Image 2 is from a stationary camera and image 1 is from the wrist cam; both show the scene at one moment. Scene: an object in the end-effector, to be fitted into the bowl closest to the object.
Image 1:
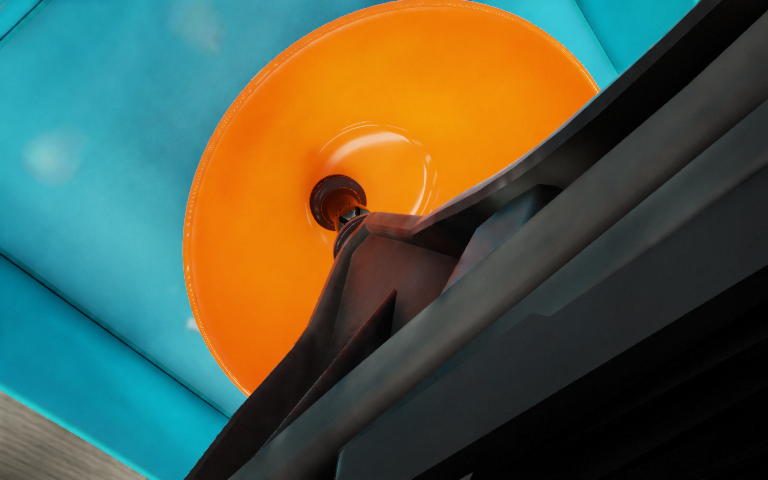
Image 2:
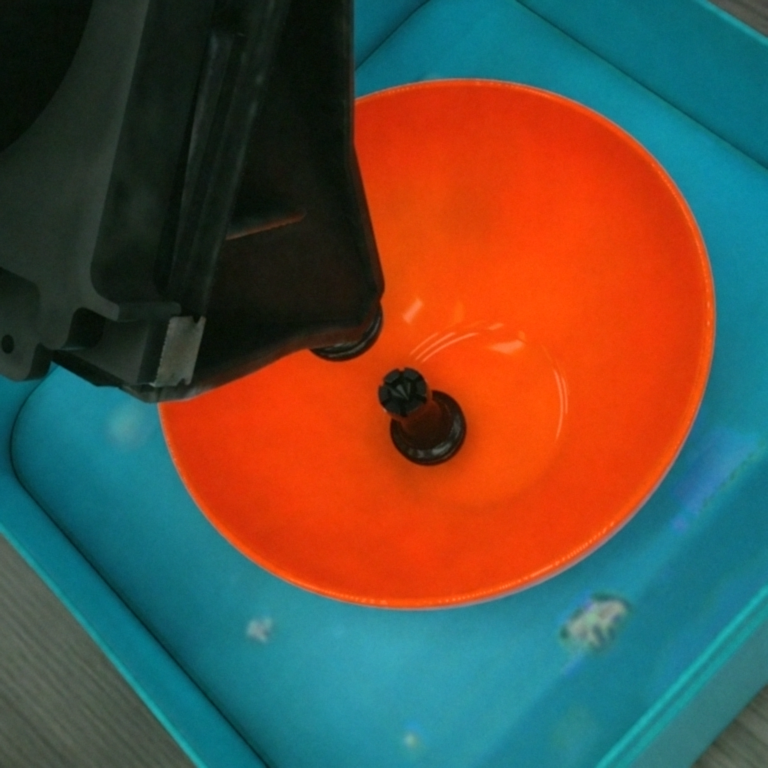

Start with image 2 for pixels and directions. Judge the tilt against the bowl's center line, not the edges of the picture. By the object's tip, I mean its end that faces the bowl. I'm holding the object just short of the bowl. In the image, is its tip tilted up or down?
Down

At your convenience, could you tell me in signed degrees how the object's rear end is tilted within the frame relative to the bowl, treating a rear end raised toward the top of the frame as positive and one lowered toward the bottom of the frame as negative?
+4.1°
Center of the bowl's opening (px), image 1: [428, 248]
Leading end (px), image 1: [367, 248]
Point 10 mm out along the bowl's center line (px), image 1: [443, 263]
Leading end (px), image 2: [343, 325]
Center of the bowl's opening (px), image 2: [420, 323]
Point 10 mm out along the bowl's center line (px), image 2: [407, 302]
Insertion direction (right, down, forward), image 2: [0.27, 0.37, 0.89]
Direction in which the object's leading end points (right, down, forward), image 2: [0.24, 0.43, 0.87]
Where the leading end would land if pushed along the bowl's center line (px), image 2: [344, 327]
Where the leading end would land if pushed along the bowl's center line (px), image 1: [366, 247]

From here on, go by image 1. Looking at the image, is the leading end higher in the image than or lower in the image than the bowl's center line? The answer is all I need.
Higher

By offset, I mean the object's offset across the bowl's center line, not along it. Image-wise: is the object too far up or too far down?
Too far up
